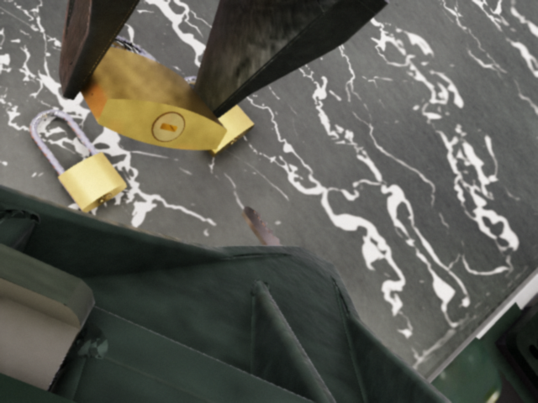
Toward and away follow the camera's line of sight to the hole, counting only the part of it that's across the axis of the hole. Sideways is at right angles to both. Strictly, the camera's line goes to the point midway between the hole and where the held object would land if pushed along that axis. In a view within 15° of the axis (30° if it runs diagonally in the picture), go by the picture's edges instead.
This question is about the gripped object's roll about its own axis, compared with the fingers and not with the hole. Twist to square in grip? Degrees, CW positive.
+15°
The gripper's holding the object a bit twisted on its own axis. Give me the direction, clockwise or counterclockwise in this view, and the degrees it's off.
Counterclockwise, 15°
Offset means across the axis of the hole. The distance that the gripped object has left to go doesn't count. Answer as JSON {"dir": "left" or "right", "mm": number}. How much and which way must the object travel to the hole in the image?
{"dir": "left", "mm": 4}
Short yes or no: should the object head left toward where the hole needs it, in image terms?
Yes
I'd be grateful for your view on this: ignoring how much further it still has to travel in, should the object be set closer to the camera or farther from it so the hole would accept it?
closer
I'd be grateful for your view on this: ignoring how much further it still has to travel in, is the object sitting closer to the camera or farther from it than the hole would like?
farther
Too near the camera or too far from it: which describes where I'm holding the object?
Too far from it.
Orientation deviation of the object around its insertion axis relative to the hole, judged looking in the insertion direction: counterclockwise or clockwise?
counterclockwise
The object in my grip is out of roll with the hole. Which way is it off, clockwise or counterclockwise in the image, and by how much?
Counterclockwise, by 14°.
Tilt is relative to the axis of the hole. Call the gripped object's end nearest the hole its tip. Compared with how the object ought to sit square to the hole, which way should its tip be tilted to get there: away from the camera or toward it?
Toward it
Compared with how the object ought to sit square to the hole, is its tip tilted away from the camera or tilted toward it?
Away from the camera
